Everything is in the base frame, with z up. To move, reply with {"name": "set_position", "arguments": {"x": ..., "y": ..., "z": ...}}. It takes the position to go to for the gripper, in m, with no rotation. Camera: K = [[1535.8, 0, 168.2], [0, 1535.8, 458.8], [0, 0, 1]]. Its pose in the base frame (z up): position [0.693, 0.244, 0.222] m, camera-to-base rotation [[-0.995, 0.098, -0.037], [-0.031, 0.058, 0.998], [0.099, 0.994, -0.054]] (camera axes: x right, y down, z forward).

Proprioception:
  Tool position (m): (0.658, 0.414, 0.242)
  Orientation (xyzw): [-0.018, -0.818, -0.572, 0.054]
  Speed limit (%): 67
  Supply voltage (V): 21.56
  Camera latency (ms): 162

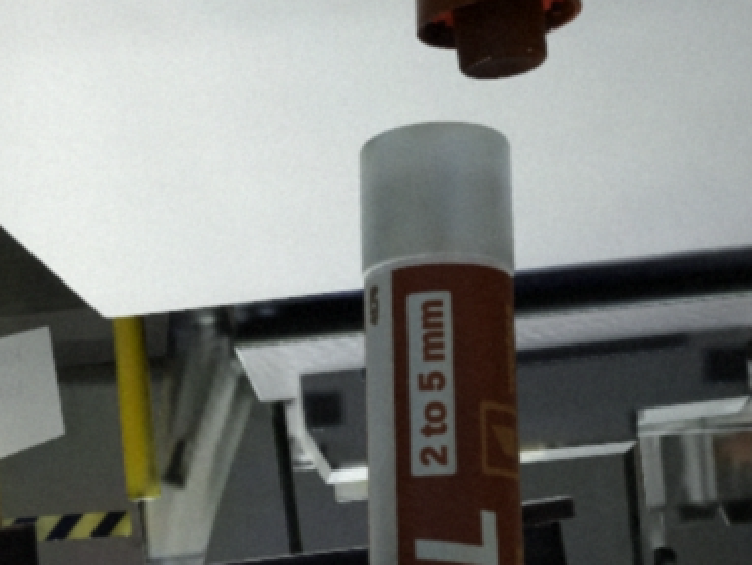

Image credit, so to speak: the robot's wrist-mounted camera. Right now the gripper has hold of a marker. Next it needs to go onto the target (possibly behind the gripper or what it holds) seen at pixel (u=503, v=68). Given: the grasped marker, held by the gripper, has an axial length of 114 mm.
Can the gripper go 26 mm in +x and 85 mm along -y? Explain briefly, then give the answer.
Now at (0.658, 0.414, 0.242)
Move by (0.026, -0.085, 0.000)
x: 0.658 + 0.026 = 0.684
y: 0.414 - 0.085 = 0.329
z: 0.242 + 0.000 = 0.242
=> {"name": "set_position", "arguments": {"x": 0.684, "y": 0.329, "z": 0.242}}
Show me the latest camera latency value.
162 ms
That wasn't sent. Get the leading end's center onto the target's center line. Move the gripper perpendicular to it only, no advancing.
{"name": "set_position", "arguments": {"x": 0.650, "y": 0.408, "z": 0.242}}
